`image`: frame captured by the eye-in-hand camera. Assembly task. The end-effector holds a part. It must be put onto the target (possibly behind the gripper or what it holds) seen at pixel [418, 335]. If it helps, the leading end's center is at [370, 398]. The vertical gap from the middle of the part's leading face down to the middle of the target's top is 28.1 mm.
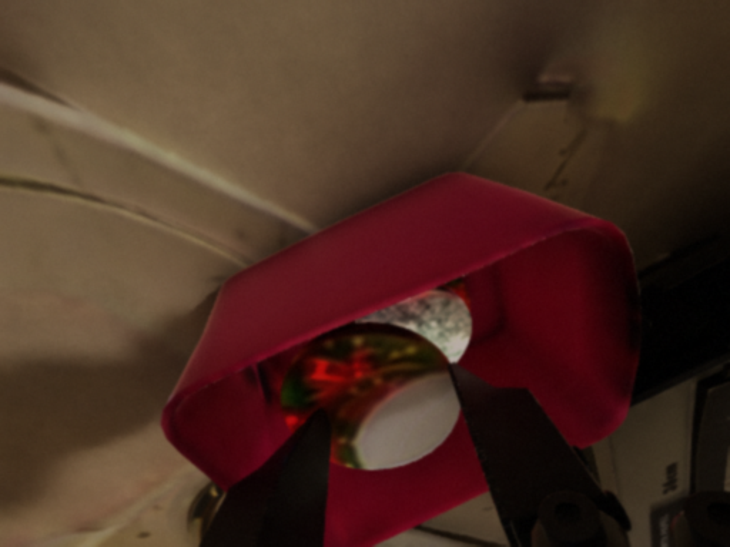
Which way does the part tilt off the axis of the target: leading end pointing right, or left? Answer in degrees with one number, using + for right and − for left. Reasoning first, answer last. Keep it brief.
Leading end at [370, 398]
10 mm back along its center line: [370, 423]
If it were straight, that would be at [377, 425]
The difference has a component of 5.9 px left
At about 3.61 px/mm, that's 5.9 / 3.61 = 1.6 mm
Its tail end leans asin(1.6 / 10) = 9° that way, so its leading end points right
Answer: 9

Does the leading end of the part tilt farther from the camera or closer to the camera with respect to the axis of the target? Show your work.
Leading end at [370, 398]
10 mm back along its center line: [370, 423]
If it were straight, that would be at [377, 425]
The difference has a component of 4.1 px closer to the camera
At about 2.37 px/mm, that's 4.1 / 2.37 = 1.7 mm
Its tail end leans asin(1.7 / 10) = 10° that way, so its leading end points farther from the camera
Answer: Farther

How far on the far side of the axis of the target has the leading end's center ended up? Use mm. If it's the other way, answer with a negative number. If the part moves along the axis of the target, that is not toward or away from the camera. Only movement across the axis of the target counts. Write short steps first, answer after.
Leading end at [370, 398], target at [418, 335]
Gap along the axis ≈ 28.1 mm
Pushed straight on, it lands at [354, 338]
Its miss has a component of 19.6 px closer to the camera
Scale that way ≈ 2.05 px/mm
Offset = 19.6 / 2.05 = 9.6 mm
Answer: -9.6

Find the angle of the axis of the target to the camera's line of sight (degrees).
43

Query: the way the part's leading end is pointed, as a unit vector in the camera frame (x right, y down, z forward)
[0.02, -0.39, 0.92]
